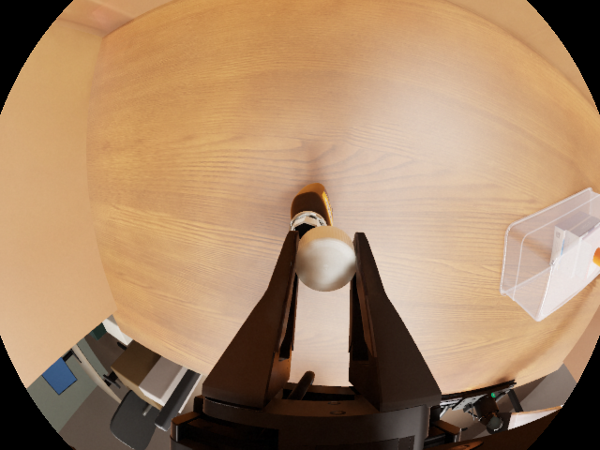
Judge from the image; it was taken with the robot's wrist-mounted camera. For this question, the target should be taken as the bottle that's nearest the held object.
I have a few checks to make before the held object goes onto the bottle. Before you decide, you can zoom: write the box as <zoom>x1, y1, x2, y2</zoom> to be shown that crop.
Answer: <zoom>260, 170, 420, 330</zoom>
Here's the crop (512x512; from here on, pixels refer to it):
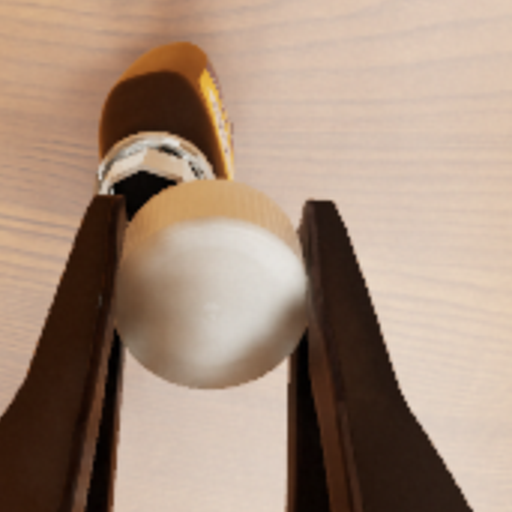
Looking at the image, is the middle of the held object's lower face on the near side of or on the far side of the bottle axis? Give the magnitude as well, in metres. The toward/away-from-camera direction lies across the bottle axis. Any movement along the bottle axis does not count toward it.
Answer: 0.0114 m to the near side
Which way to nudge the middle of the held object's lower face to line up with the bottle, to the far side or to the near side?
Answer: far side
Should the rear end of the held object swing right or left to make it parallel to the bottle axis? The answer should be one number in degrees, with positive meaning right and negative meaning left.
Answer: -3
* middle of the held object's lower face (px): [210, 264]
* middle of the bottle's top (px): [146, 215]
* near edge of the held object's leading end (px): [233, 180]
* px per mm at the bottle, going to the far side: 4.1
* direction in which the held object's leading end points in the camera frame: [0.10, -0.32, 0.94]
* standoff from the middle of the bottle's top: 0.0406 m
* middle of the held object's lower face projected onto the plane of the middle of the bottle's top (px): [219, 184]
